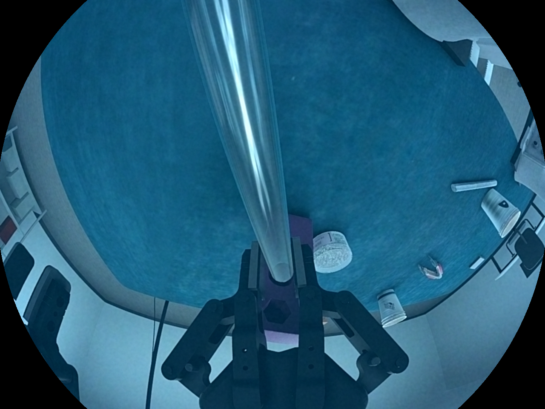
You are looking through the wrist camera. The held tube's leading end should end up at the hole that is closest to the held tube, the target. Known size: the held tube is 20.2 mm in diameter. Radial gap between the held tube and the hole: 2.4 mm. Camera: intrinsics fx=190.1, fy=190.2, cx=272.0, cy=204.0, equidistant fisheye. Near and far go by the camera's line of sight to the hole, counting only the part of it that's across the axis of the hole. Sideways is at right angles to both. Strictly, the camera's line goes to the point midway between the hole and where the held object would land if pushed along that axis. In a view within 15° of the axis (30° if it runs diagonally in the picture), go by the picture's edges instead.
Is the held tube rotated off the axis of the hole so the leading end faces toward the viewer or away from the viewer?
away
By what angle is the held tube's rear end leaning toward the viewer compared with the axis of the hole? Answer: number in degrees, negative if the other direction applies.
+19
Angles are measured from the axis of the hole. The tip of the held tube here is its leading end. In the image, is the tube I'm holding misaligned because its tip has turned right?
Yes
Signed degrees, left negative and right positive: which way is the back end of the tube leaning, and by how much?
-12°
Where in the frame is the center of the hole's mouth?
[281, 274]
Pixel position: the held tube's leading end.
[282, 271]
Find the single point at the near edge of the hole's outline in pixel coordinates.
[276, 284]
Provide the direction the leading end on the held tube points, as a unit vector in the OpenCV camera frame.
[0.12, 0.63, 0.76]
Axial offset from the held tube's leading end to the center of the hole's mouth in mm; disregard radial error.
6 mm
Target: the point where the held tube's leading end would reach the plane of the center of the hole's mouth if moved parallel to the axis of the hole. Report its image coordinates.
[280, 274]
